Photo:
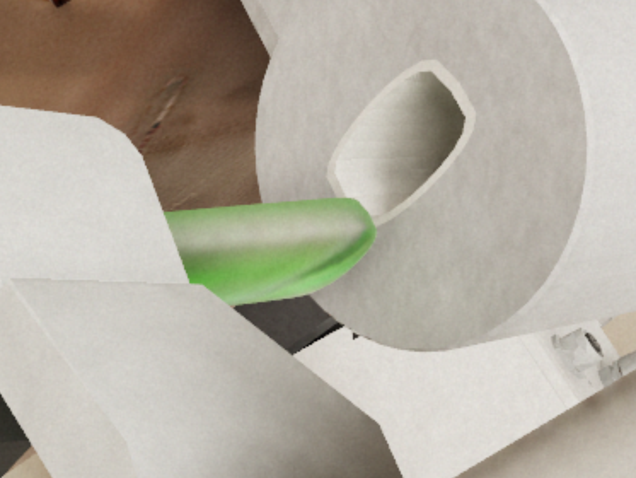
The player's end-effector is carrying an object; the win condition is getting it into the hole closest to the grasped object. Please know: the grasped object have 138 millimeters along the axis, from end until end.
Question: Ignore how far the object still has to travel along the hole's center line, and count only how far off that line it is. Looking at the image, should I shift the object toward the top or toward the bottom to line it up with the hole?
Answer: Shift it toward the top of the image.
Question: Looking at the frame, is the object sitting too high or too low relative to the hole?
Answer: Too low
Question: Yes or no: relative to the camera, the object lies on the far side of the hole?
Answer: Yes
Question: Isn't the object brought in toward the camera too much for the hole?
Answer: No
